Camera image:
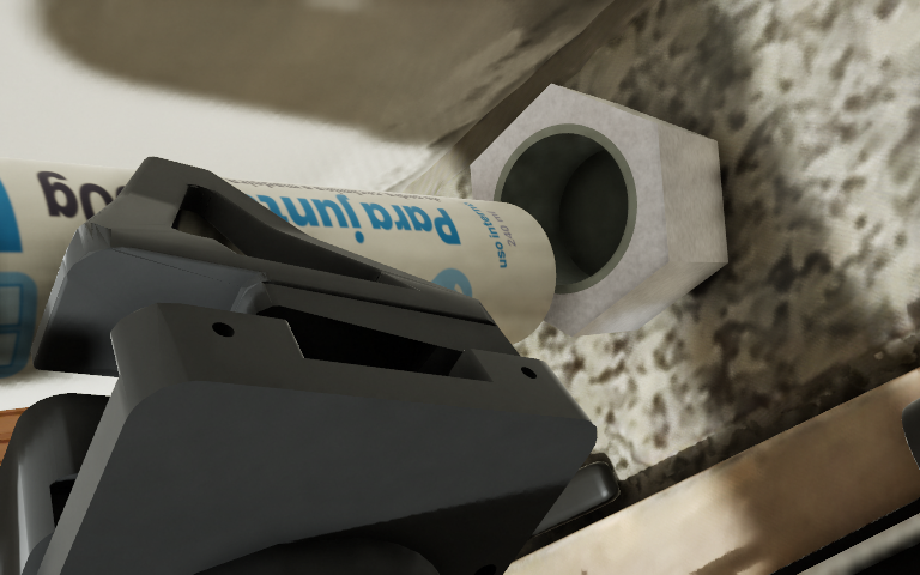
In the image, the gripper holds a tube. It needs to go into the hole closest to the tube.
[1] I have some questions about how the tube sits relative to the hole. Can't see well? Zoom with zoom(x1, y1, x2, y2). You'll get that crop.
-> zoom(270, 40, 750, 520)
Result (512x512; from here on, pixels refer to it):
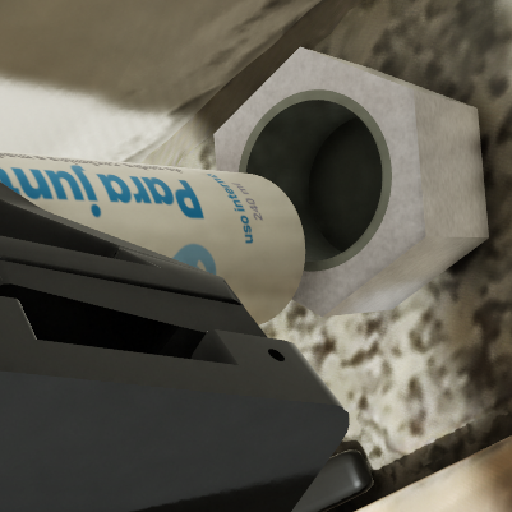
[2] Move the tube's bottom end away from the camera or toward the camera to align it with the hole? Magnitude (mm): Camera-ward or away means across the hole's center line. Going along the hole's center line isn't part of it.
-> 16 mm toward
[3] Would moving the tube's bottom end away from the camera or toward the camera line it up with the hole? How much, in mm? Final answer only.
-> 16 mm toward
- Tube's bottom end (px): (240, 250)
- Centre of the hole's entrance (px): (310, 180)
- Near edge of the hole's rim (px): (382, 182)
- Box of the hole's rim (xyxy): [245, 100, 382, 261]
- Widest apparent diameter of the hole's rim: 162 px
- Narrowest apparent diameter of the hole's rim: 136 px
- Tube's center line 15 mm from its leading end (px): (209, 251)
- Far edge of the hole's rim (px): (245, 179)
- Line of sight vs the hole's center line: 32.7°
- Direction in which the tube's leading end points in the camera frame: [0.63, -0.02, 0.78]
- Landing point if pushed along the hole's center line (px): (263, 250)
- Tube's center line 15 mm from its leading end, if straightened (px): (209, 250)
